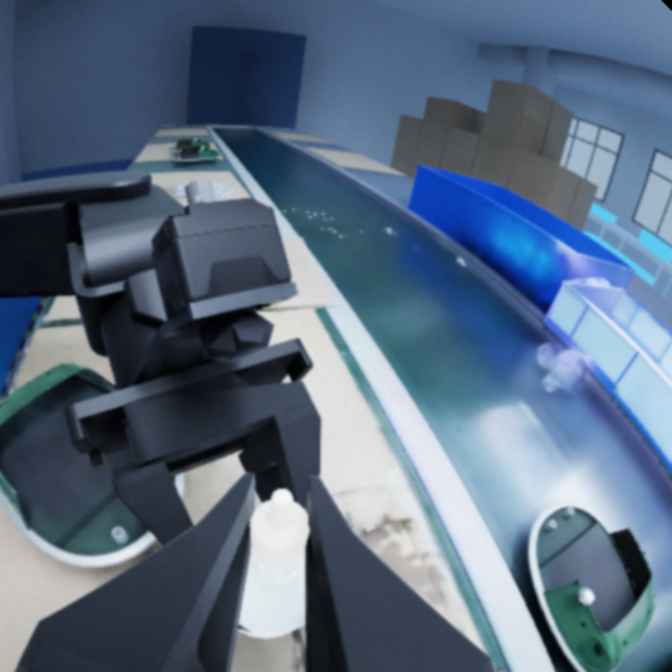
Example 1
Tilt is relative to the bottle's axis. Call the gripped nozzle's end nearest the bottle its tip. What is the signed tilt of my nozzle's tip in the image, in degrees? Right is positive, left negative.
6°
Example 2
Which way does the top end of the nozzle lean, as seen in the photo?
Left
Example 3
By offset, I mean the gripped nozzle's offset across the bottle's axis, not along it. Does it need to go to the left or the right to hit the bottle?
right
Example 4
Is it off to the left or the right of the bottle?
left
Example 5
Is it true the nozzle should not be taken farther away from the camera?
Yes
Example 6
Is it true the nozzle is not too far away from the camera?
No
